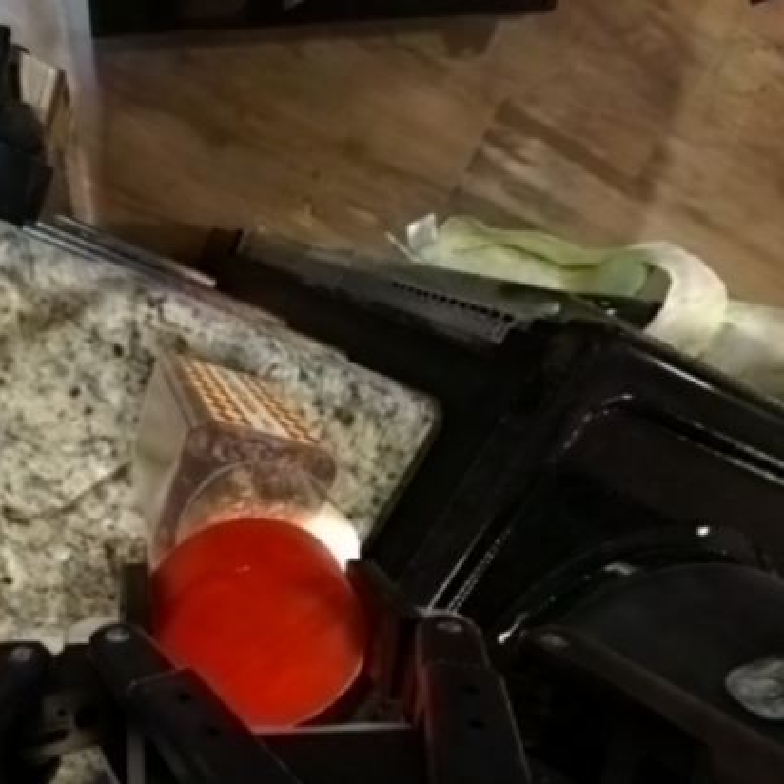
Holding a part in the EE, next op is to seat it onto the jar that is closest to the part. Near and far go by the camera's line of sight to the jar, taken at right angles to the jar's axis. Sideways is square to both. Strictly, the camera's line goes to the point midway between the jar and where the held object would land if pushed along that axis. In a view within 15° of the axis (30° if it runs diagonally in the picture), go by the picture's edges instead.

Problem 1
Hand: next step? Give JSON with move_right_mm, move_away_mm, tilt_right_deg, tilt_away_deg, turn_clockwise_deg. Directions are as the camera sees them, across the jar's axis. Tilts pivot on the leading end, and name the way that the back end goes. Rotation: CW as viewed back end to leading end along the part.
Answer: {"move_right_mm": 12.1, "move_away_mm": -0.8, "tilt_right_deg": 3, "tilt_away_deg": 2, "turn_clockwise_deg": 0}
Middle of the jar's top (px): (275, 571)
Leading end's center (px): (244, 607)
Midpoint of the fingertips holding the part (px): (243, 587)
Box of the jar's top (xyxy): [188, 492, 359, 641]
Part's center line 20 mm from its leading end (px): (258, 653)
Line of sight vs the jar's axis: 36°
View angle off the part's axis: 37°
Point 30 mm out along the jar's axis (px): (308, 636)
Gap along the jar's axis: 8.2 mm
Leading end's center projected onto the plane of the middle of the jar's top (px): (237, 590)
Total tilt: 3°
